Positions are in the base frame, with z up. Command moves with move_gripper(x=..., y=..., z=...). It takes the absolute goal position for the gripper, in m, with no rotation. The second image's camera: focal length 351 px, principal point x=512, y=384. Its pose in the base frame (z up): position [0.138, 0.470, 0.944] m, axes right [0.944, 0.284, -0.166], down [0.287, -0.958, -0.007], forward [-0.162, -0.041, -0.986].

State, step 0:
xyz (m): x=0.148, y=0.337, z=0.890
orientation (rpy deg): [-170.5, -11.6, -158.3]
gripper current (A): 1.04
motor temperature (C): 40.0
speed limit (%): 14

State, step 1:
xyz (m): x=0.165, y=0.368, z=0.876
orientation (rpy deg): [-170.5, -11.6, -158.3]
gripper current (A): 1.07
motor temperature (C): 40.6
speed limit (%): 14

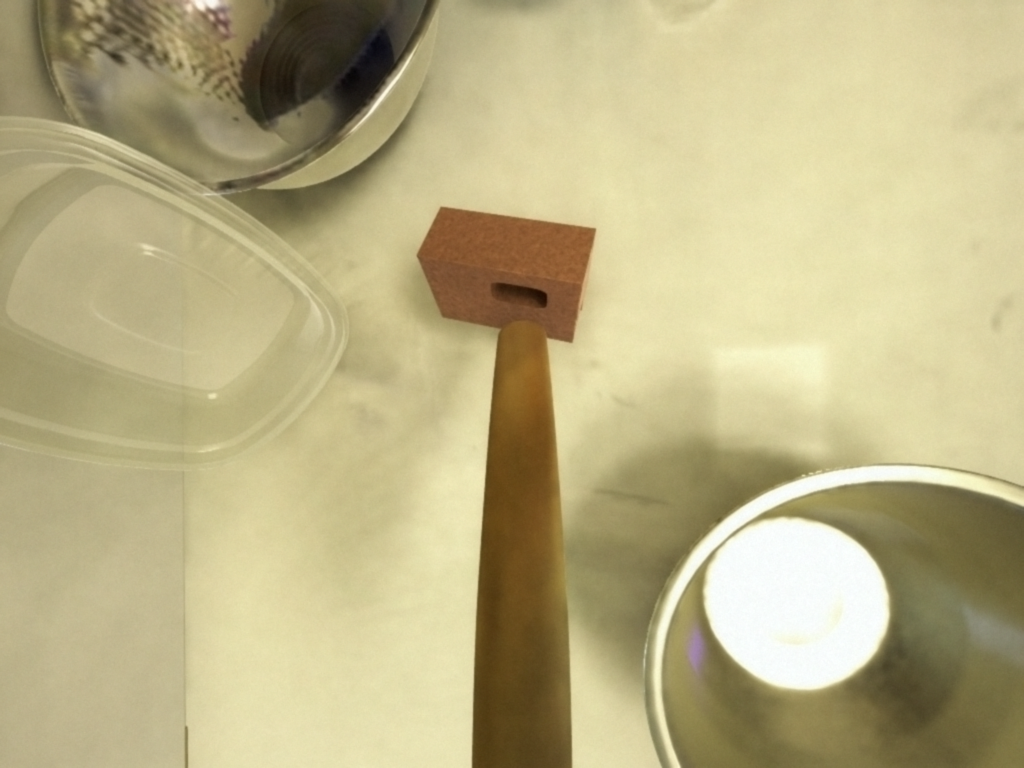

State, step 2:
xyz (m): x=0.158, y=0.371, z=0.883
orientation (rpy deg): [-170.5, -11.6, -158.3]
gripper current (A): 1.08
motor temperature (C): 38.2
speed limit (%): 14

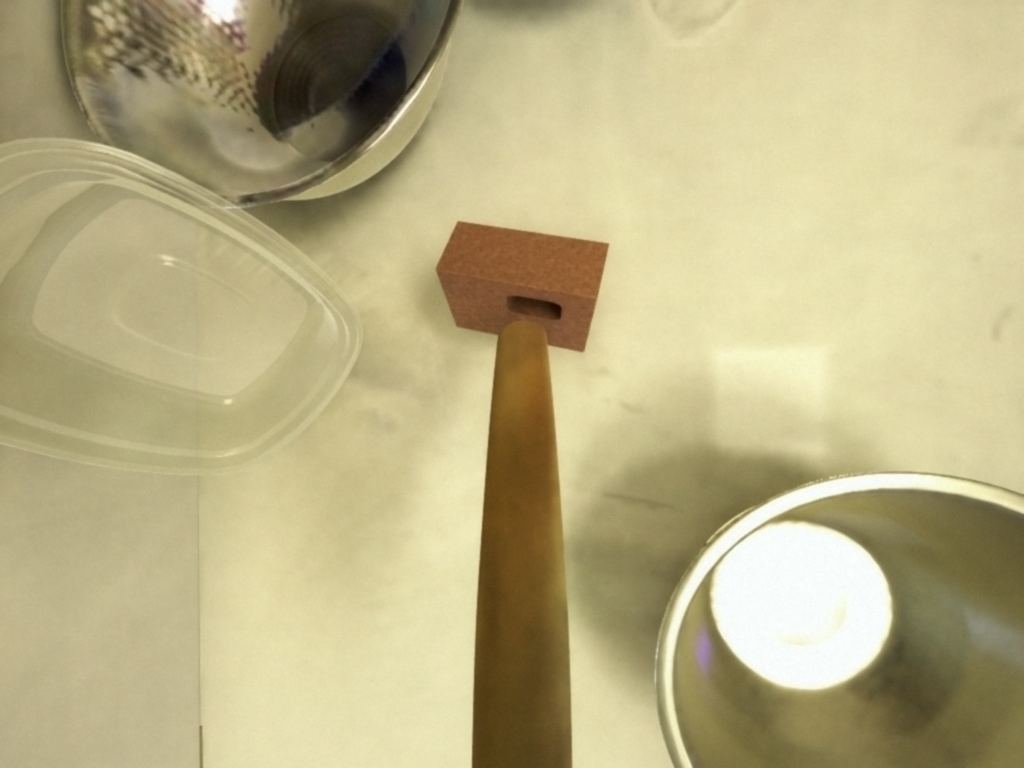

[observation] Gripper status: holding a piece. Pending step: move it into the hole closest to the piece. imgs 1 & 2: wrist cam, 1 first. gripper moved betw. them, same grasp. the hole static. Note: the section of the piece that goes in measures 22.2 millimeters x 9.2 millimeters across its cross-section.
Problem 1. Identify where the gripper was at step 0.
x=0.148, y=0.337, z=0.890
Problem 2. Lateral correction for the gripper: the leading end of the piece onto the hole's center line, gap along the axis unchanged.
move_gripper(x=0.159, y=0.369, z=0.878)
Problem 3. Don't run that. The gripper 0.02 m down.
move_gripper(x=0.158, y=0.371, z=0.863)
